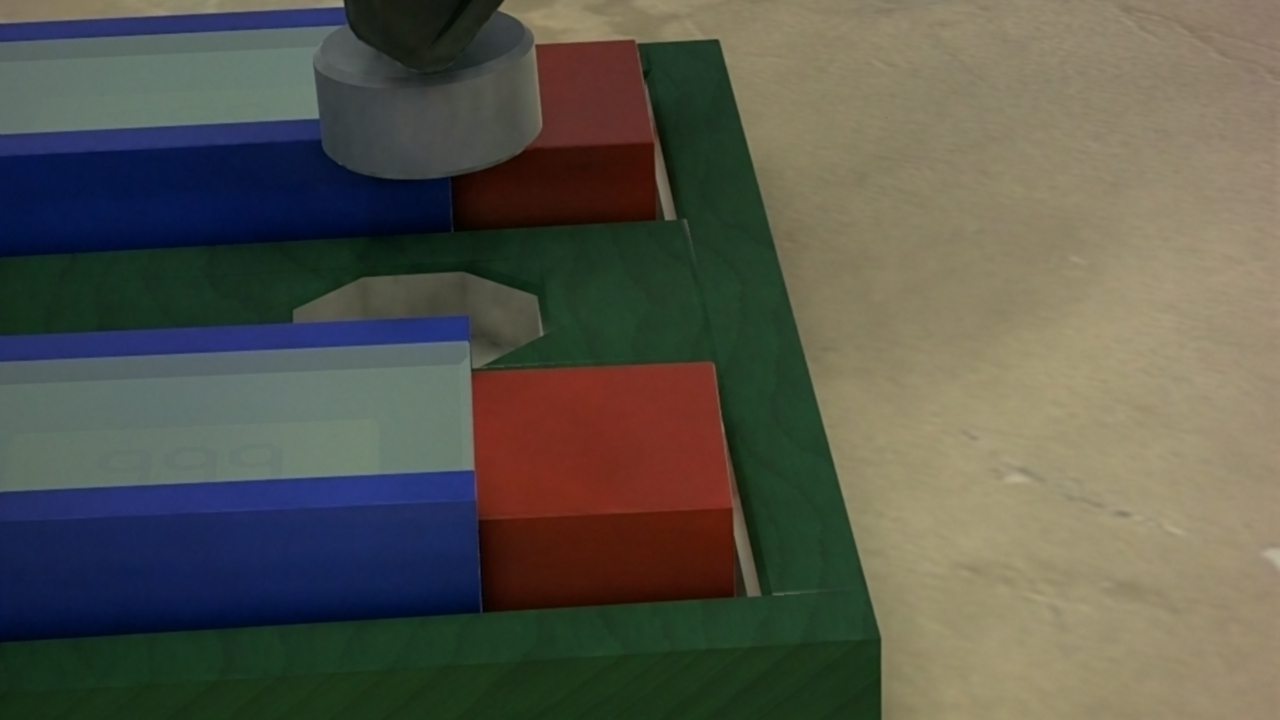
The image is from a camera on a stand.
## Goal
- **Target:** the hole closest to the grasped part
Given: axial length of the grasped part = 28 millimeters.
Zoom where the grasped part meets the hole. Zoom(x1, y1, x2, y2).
zoom(130, 0, 700, 570)
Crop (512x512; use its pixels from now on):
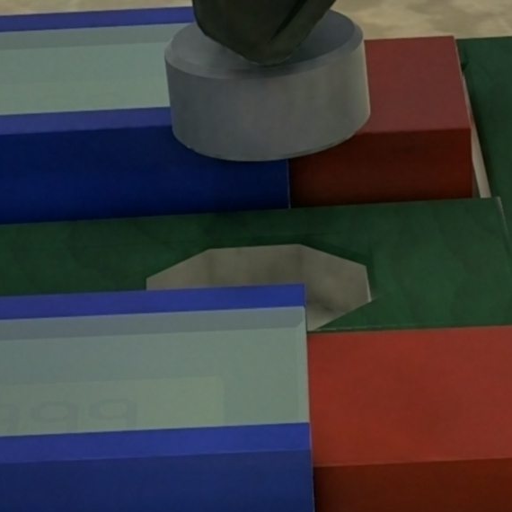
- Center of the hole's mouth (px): (257, 284)
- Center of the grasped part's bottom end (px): (272, 126)
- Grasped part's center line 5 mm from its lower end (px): (268, 90)
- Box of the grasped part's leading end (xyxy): [173, 90, 370, 163]
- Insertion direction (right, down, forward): [0.03, 0.91, 0.42]
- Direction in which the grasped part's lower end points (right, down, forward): [0.08, 0.91, 0.41]
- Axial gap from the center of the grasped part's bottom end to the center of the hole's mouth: 18 mm
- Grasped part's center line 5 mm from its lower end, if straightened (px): (270, 90)
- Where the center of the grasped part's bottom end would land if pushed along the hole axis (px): (278, 252)
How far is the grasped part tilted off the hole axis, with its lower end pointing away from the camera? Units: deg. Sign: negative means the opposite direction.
-1
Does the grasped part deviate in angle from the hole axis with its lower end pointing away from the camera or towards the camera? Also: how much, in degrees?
Towards, 1°
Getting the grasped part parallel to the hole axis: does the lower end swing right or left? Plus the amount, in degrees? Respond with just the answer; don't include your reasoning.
Left, 3°
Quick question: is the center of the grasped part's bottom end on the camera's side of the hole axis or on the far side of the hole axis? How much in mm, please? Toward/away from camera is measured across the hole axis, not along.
Far side, 10 mm
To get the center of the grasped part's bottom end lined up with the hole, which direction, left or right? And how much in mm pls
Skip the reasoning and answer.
Left, 3 mm
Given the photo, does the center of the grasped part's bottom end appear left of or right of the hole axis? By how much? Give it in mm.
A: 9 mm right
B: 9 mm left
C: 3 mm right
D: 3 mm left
C
